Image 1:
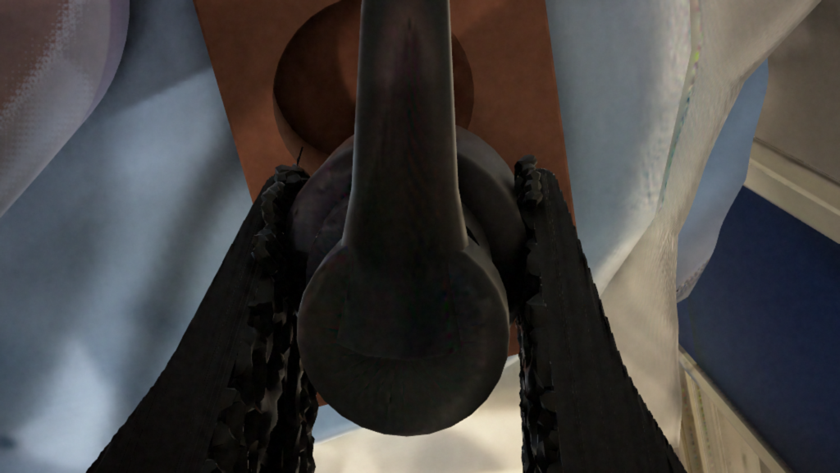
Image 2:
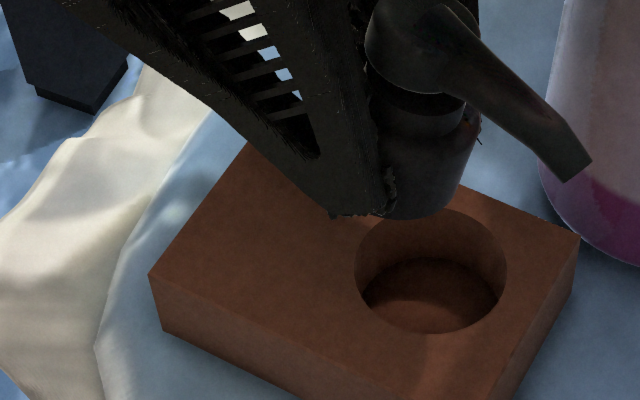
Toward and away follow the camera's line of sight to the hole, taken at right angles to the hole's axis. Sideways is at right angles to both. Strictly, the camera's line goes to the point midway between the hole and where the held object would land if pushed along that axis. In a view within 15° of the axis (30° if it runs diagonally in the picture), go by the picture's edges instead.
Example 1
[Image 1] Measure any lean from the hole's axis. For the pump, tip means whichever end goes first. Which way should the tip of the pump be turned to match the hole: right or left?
Left

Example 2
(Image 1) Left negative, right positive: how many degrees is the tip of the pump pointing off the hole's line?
9°

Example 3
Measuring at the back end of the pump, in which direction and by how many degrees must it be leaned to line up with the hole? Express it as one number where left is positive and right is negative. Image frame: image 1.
-9°

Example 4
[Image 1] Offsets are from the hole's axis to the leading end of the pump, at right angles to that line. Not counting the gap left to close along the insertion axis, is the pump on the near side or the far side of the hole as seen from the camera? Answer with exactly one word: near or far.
far

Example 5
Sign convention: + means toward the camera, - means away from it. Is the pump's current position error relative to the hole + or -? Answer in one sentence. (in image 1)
The error is -.

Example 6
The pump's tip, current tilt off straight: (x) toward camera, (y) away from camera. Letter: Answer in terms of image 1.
y

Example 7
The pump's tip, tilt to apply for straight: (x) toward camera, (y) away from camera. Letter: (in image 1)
x
